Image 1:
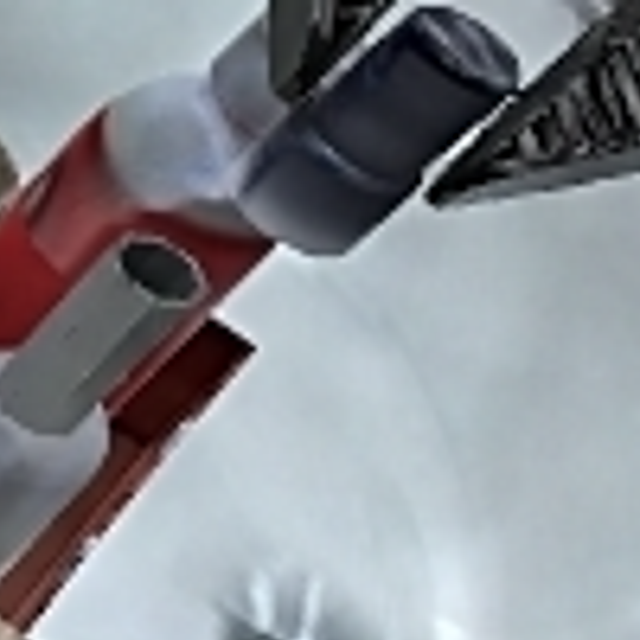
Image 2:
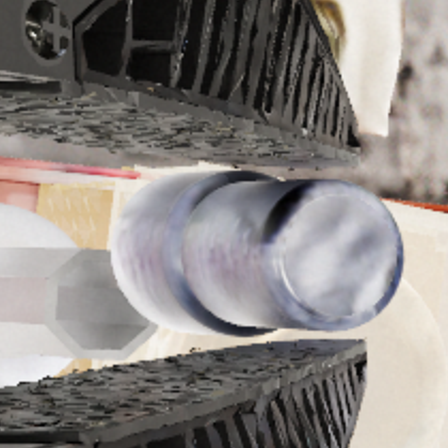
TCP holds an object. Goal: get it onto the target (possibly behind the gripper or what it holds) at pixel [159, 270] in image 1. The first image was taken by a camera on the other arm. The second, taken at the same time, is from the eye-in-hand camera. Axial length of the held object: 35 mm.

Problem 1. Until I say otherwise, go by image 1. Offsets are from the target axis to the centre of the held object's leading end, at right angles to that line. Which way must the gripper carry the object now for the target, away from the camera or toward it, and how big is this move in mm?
Away from the camera, 1.3 mm.

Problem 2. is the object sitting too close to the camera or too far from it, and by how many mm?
too close to the camera, 1.3 mm
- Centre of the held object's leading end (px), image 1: [292, 207]
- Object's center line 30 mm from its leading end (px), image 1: [444, 68]
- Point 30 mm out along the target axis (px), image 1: [294, 136]
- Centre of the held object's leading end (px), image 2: [194, 253]
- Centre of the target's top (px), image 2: [104, 304]
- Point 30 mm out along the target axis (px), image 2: [216, 310]
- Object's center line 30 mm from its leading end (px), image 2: [318, 255]
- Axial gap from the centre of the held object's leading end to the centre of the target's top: 21.7 mm
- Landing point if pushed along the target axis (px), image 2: [115, 252]
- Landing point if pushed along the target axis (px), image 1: [195, 301]

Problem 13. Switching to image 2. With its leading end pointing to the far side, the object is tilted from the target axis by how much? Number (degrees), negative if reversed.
+1
